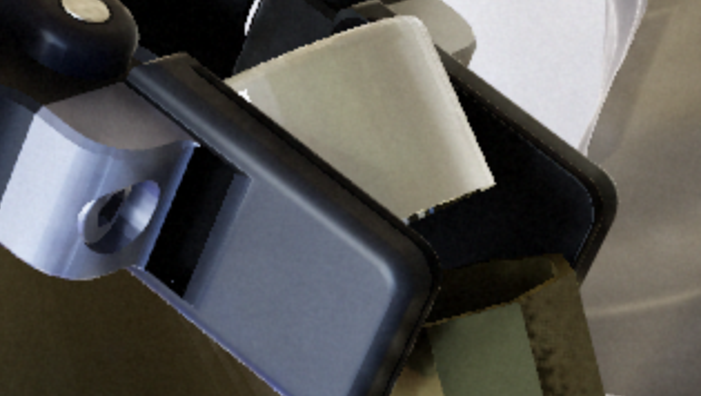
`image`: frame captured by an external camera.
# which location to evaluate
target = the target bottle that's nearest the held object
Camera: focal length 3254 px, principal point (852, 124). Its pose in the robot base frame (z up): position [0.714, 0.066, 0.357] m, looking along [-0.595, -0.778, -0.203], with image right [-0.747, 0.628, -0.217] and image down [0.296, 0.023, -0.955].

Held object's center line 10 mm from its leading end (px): (322, 152)

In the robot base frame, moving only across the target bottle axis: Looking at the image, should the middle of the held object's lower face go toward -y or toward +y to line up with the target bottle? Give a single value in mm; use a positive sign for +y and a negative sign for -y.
7.6
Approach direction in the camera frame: [0.22, 0.95, 0.20]

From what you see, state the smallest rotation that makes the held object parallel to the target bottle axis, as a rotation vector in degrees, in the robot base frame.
[-15, -1, 0]
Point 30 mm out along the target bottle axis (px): (387, 16)
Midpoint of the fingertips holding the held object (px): (491, 315)

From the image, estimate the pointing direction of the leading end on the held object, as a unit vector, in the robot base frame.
[-0.02, 0.27, -0.96]

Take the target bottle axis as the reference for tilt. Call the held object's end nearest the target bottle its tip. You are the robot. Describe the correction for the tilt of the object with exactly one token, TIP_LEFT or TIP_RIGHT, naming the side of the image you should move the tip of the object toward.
TIP_LEFT

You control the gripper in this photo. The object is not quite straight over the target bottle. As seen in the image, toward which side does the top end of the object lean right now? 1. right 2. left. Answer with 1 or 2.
2

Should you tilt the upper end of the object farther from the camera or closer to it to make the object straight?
closer

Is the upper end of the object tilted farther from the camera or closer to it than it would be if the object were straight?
farther

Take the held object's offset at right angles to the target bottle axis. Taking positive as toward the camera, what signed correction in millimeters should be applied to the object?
+3.9 mm
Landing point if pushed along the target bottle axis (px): (376, 304)
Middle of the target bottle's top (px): (458, 291)

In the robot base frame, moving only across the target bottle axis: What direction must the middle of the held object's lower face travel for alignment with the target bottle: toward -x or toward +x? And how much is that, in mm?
5.6 mm -x

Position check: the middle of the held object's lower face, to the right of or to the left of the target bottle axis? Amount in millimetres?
8.6 mm left

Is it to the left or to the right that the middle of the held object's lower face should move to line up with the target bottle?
Right

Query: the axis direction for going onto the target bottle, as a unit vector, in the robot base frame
[0.00, 0.00, -1.00]
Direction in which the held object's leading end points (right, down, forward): [0.39, 0.92, 0.00]
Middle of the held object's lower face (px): (359, 240)
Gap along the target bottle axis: 7.1 mm
